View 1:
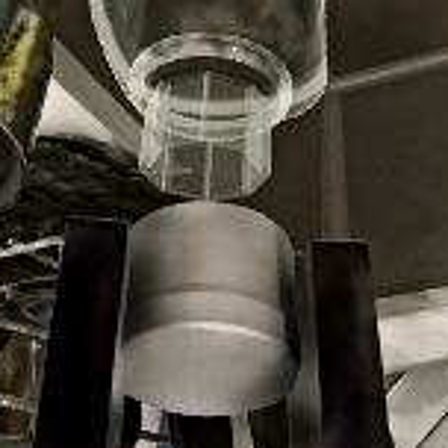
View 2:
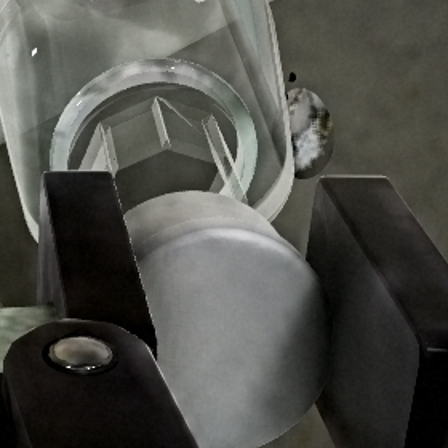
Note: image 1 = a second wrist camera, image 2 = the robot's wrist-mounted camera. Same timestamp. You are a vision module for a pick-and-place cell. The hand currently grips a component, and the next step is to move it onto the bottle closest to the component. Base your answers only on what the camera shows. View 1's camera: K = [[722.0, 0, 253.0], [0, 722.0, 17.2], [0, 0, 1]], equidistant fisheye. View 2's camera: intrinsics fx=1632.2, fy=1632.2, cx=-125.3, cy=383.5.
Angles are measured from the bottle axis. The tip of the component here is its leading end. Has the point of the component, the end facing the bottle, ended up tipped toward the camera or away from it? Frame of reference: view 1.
Away from it

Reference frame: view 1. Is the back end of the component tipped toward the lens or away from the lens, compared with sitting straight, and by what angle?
Toward the lens, 15°

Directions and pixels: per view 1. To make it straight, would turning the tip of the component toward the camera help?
Yes

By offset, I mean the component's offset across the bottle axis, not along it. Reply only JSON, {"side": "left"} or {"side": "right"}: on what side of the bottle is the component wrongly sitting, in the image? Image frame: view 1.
{"side": "right"}

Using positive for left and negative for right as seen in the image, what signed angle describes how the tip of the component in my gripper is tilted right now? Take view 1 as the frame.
2°

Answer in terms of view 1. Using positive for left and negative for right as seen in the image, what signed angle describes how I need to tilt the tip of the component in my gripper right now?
-2°

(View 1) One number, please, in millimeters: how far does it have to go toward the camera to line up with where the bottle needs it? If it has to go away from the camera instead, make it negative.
+4.6 mm

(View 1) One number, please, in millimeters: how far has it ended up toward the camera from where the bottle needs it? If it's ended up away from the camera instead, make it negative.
-4.6 mm

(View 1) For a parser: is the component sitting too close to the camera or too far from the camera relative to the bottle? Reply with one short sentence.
It is too far from the camera.
